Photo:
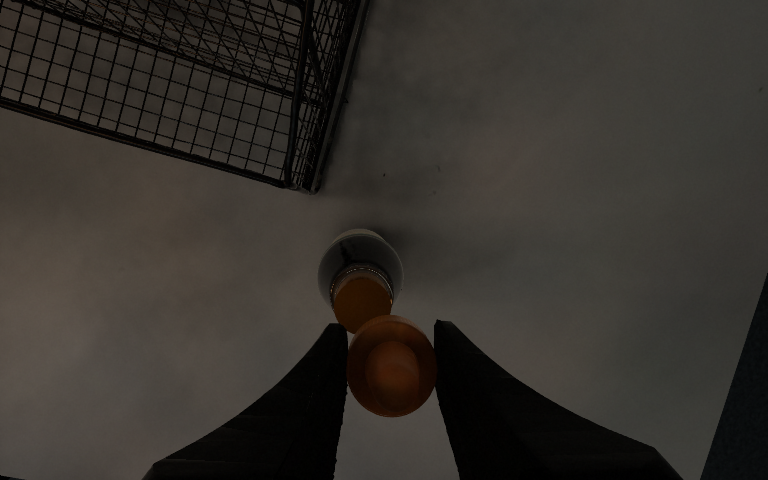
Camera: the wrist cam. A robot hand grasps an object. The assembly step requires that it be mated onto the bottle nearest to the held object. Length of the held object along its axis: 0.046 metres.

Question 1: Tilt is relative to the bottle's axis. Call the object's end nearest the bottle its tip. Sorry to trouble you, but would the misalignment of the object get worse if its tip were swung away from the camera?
Yes

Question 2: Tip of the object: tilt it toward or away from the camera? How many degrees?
Toward, 14°

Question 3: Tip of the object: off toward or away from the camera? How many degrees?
Away, 14°

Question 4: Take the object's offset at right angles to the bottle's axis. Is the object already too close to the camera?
No

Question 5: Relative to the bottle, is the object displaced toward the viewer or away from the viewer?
Away from the viewer

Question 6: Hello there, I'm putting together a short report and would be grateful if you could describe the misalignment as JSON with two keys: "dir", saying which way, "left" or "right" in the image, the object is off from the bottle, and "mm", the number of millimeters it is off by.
{"dir": "right", "mm": 7.4}
